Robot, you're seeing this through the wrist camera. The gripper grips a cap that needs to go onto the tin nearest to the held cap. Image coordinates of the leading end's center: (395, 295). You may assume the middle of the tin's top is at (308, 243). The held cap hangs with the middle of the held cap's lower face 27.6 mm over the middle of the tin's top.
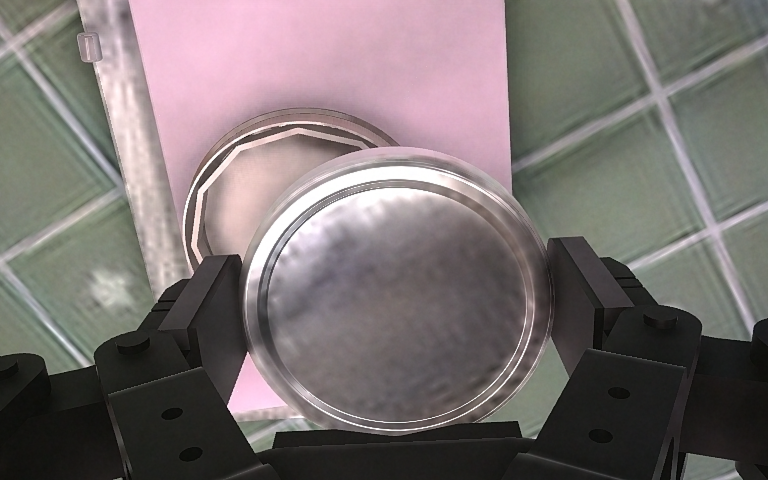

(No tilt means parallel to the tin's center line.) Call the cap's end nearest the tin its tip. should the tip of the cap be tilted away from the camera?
no

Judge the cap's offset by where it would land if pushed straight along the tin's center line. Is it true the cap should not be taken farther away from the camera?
No

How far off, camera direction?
2.5 mm too close to the camera.
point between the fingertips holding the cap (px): (395, 287)
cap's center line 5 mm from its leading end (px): (396, 304)
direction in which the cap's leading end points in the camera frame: [0.01, -0.34, 0.94]
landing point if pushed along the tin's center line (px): (393, 242)
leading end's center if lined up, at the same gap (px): (296, 296)
